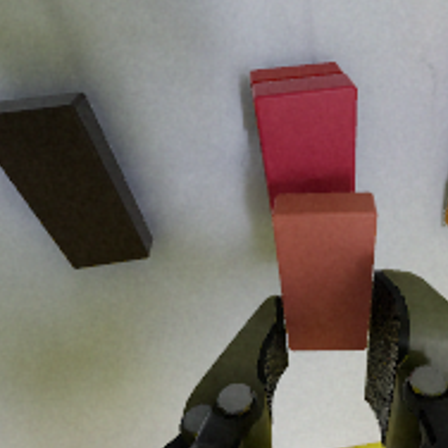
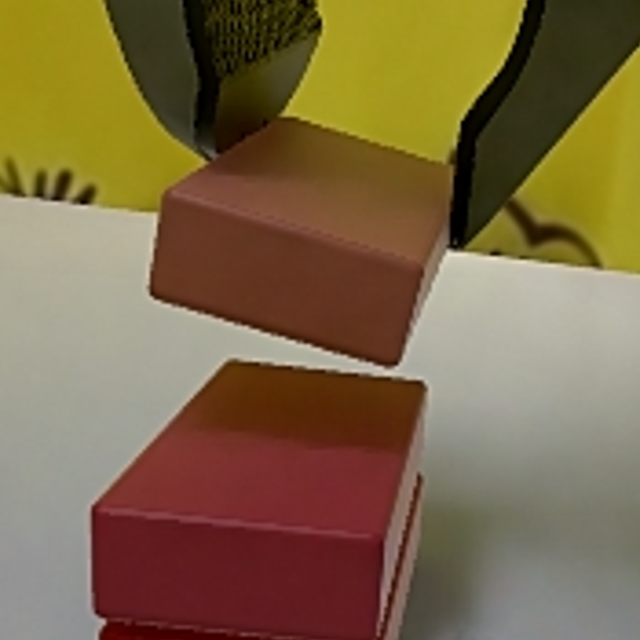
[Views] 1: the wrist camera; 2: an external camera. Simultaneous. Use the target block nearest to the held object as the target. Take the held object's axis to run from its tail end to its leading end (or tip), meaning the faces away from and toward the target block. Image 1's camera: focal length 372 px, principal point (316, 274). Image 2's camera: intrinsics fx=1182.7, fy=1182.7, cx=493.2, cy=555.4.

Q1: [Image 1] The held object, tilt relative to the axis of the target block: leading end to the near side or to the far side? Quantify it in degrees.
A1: 6° to the far side
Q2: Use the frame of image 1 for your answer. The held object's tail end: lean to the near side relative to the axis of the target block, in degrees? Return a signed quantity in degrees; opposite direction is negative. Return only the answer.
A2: 6
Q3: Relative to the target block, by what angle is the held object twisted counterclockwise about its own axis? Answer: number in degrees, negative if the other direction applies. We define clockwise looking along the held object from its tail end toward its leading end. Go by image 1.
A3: -1
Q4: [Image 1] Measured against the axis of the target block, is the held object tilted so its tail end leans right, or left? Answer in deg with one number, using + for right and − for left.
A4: -9
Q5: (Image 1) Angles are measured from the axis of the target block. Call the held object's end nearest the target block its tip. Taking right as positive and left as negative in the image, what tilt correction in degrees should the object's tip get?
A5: -9°
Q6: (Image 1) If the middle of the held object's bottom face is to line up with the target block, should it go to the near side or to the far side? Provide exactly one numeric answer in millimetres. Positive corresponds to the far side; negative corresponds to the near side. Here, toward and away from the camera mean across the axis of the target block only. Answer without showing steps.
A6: -24.0
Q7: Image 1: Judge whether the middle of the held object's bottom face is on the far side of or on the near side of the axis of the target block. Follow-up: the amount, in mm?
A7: 24.0 mm to the far side
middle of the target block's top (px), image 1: (312, 186)
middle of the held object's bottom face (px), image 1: (326, 269)
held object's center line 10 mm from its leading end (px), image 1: (326, 288)
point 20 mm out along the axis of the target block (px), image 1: (324, 222)
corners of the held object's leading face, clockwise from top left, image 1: (275, 192), (373, 190), (364, 326), (290, 327)
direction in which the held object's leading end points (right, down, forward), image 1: [0.01, -0.64, 0.77]
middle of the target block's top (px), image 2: (289, 430)
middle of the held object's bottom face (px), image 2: (321, 270)
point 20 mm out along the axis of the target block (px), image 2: (296, 262)
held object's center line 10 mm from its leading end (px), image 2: (337, 197)
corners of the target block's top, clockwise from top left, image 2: (223, 355), (430, 378), (387, 539), (81, 506)
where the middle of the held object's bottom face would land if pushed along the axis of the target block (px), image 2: (315, 377)
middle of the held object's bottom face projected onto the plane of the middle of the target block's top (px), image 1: (318, 242)
